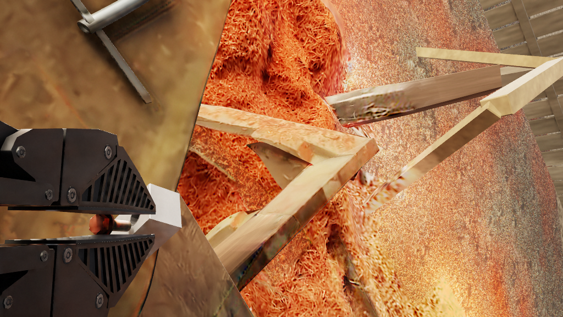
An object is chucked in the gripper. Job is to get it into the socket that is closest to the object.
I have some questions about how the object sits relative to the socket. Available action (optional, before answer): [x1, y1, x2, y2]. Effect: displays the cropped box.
[60, 180, 160, 280]
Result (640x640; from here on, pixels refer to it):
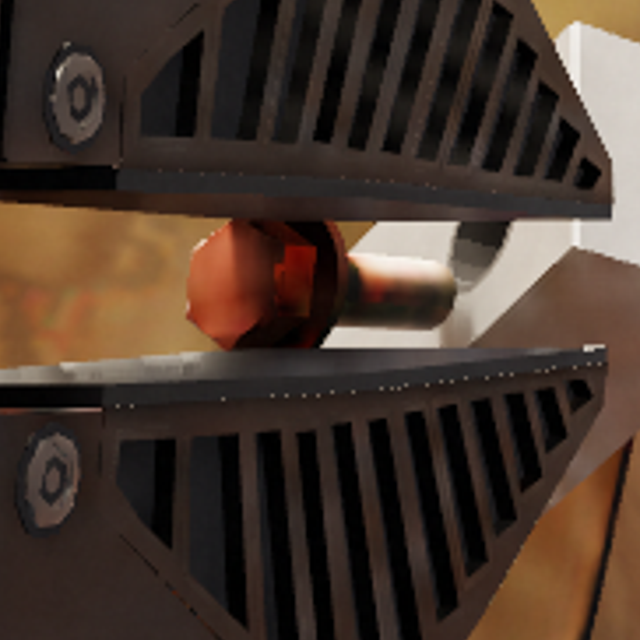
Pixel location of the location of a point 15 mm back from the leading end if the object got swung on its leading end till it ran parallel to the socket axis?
(251, 247)
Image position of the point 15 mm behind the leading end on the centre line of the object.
(296, 291)
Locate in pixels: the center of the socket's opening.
(482, 228)
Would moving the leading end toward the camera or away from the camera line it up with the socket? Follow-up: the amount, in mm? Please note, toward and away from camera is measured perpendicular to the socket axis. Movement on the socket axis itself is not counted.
1.2 mm away
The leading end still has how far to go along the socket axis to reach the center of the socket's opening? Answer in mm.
2.6 mm
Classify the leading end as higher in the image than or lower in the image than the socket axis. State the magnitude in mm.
6.2 mm lower
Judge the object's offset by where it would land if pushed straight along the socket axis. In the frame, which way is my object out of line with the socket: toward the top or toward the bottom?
bottom
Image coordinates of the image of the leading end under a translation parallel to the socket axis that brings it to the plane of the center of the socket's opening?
(462, 304)
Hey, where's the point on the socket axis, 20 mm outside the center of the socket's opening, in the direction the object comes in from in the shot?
(245, 159)
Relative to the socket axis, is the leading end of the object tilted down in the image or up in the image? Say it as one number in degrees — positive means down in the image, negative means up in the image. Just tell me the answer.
-8
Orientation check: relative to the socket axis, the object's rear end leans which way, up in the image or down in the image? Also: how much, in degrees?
8° down
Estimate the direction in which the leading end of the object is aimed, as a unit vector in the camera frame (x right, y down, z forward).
[0.35, 0.17, 0.92]
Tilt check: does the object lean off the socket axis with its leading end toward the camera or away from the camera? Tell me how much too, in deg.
28° away
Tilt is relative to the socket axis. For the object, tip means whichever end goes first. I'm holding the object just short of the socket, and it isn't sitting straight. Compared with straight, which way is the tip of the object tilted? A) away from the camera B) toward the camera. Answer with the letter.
A
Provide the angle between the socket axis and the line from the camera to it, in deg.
66
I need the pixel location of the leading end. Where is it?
(432, 296)
